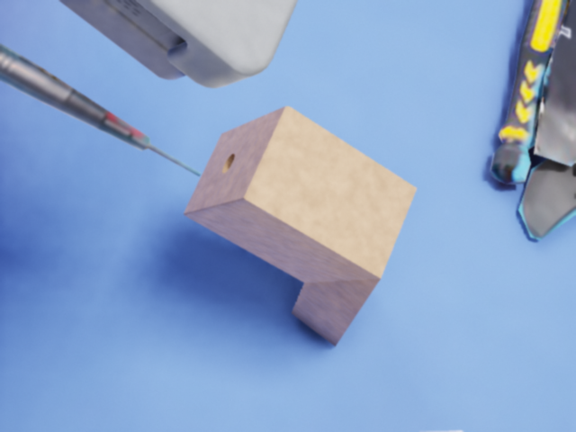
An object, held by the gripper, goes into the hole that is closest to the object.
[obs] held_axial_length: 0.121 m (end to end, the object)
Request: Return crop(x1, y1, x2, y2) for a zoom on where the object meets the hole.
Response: crop(110, 80, 260, 230)
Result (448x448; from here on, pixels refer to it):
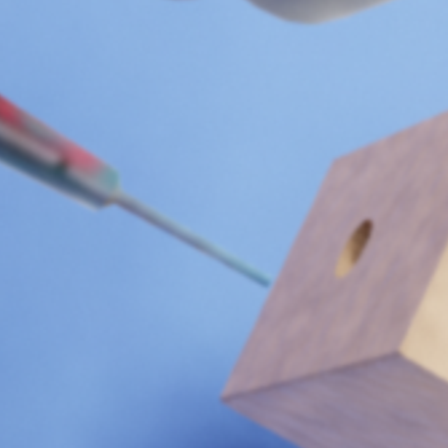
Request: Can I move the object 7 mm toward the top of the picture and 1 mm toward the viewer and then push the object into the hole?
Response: Yes. It's already straight, so go ahead.
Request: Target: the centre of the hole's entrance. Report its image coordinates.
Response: [354, 248]
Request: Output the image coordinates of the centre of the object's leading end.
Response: [269, 282]
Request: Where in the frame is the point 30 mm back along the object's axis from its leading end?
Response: [13, 138]
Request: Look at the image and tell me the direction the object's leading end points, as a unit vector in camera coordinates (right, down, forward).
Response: [0.81, 0.46, 0.36]
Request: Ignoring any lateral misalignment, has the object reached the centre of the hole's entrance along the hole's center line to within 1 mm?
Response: no
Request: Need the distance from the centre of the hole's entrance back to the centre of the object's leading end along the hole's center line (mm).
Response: 6 mm
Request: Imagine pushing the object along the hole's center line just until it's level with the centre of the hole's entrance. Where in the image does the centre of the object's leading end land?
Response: [314, 309]
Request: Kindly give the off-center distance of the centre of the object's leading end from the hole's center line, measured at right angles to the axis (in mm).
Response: 8 mm
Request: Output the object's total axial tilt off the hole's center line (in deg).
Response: 1 deg
